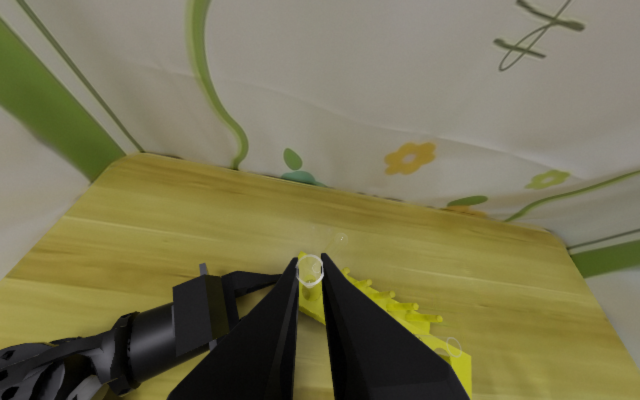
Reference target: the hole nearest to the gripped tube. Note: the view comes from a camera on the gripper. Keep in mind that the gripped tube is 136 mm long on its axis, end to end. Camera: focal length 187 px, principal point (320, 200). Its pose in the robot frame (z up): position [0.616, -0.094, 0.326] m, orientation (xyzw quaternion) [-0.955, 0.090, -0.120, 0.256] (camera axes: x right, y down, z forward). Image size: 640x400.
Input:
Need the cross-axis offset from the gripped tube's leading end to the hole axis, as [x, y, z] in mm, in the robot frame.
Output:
[0.9, -8.9, 0.0]
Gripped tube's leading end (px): (309, 281)
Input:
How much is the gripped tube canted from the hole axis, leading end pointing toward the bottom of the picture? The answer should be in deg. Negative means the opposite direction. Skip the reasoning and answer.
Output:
-5
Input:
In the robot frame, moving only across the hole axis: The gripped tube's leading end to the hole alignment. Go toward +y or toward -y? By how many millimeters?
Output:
8.9 mm -y
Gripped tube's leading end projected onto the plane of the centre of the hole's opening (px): (309, 282)
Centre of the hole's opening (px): (311, 290)
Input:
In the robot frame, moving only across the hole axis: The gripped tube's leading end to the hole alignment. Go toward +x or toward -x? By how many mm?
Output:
0.9 mm +x
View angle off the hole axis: 10 degrees
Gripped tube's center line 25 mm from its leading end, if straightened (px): (313, 278)
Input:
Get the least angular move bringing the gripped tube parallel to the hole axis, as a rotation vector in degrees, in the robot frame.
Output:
[-3, 9, 0]
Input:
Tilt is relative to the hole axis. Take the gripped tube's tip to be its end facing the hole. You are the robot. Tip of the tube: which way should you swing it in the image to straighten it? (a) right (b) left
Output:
b
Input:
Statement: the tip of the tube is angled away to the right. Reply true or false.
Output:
true
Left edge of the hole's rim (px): (301, 289)
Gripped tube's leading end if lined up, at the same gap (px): (312, 289)
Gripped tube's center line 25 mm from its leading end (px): (309, 280)
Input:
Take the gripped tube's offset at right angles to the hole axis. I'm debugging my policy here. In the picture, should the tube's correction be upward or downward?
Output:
Downward
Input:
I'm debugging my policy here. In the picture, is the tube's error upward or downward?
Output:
Upward
